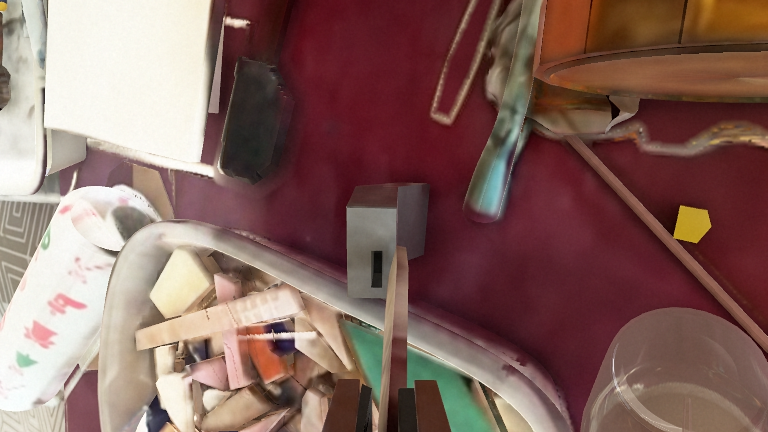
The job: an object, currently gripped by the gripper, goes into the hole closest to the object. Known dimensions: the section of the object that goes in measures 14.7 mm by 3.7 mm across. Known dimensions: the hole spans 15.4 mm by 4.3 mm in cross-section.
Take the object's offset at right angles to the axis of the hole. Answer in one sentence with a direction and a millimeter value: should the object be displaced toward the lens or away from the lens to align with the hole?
It should be displaced 6.5 mm away from the lens.

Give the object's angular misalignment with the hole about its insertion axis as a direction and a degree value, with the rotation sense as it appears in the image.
clockwise 13 deg

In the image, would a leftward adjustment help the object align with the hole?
Yes

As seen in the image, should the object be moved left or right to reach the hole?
Left

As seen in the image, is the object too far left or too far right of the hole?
Too far right
